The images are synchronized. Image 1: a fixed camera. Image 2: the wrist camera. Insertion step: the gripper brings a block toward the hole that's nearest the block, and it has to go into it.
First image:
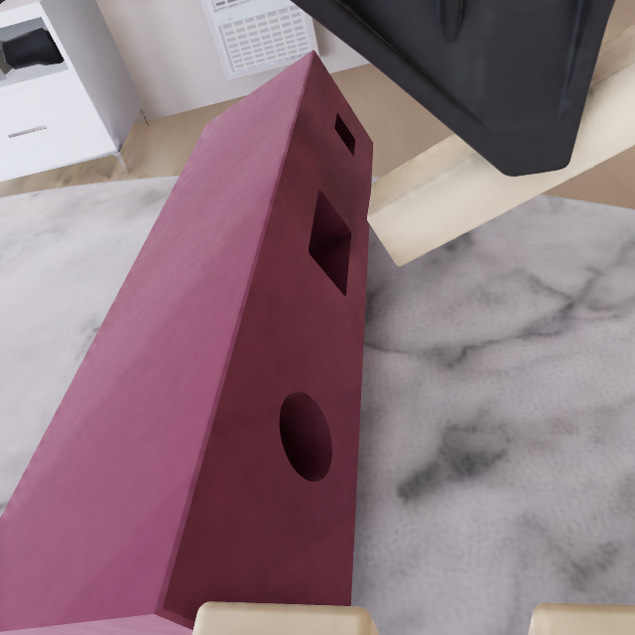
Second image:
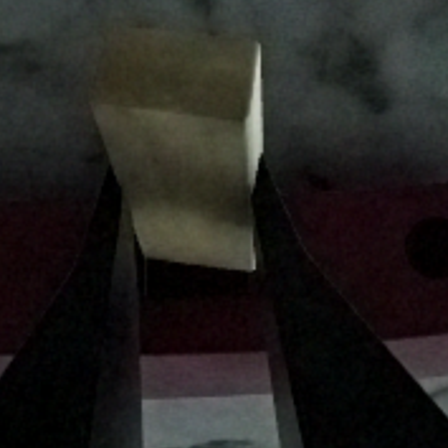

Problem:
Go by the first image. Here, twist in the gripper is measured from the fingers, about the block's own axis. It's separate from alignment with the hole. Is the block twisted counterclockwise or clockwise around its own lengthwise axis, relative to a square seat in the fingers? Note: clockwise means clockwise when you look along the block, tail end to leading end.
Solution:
clockwise
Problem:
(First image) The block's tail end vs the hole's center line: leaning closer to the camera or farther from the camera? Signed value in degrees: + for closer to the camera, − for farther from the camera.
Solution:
-4.2
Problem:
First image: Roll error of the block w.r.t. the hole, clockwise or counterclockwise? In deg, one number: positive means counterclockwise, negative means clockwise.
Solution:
-12.2
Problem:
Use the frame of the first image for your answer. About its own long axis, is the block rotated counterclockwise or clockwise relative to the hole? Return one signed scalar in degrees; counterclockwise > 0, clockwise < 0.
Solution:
-12.2
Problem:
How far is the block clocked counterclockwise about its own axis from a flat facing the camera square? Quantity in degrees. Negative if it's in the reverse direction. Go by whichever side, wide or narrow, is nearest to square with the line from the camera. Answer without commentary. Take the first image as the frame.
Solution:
18.5
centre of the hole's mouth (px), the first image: (331, 240)
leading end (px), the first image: (383, 223)
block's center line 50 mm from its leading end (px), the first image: (595, 104)
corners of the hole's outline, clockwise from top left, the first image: (318, 188), (351, 231), (345, 297), (307, 252)
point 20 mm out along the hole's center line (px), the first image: (403, 206)
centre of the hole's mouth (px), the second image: (202, 264)
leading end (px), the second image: (203, 236)
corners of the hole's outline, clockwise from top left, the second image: (143, 234), (256, 230), (261, 294), (145, 299)
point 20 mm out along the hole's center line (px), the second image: (205, 234)
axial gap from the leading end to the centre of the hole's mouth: 13.7 mm
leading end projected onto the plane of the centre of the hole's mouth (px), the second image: (201, 257)
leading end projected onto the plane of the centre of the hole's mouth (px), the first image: (336, 246)
